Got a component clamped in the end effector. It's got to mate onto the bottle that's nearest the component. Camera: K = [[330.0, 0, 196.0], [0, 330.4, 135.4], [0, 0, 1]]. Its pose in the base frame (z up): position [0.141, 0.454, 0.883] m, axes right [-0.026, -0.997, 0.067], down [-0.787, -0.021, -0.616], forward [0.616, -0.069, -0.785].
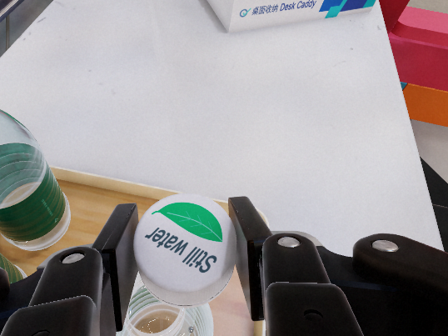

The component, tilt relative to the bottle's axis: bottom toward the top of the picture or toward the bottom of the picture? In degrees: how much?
2 degrees down
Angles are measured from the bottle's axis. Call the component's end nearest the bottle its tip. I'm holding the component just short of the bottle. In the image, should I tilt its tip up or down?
Up
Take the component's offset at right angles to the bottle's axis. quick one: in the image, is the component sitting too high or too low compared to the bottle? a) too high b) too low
a
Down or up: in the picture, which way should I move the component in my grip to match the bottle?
down
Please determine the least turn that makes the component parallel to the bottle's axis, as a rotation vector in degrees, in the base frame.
[4, -3, 0]
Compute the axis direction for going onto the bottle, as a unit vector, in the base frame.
[0.00, 0.00, -1.00]
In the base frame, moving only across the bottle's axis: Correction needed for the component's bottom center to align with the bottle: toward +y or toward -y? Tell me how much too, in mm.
12 mm +y
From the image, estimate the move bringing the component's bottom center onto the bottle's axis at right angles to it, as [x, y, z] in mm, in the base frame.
[-8.6, 11.7, 0.0]
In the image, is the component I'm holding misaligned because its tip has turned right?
Yes
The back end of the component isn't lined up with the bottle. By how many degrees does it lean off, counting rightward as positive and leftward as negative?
-4°
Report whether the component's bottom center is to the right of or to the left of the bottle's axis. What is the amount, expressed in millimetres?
11 mm right
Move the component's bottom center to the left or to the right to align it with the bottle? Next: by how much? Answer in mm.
11 mm left
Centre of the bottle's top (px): (153, 300)
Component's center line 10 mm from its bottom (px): (185, 243)
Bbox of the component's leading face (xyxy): [138, 211, 234, 308]
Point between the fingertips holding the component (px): (185, 228)
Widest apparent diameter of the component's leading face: 98 px
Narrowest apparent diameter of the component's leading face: 95 px
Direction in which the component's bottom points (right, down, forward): [0.01, 0.65, 0.76]
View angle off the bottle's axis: 12 degrees
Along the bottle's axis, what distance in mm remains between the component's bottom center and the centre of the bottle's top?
Unclear from nearly end-on: about 14 to 29 mm. A look from the side would help.
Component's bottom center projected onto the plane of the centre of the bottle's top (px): (183, 276)
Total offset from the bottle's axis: 15 mm
